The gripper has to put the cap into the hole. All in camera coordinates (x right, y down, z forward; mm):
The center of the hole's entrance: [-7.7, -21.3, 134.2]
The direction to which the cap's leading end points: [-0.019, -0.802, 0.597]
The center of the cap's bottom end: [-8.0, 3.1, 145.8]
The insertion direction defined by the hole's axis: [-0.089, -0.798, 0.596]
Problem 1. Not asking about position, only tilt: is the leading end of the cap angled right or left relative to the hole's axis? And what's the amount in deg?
4 deg right
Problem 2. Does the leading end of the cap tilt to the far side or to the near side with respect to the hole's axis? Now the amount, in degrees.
0 deg
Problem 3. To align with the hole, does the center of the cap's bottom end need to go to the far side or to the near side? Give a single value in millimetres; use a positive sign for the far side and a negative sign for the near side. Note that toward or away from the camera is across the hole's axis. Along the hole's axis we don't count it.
-24
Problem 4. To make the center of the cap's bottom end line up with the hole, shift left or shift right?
right
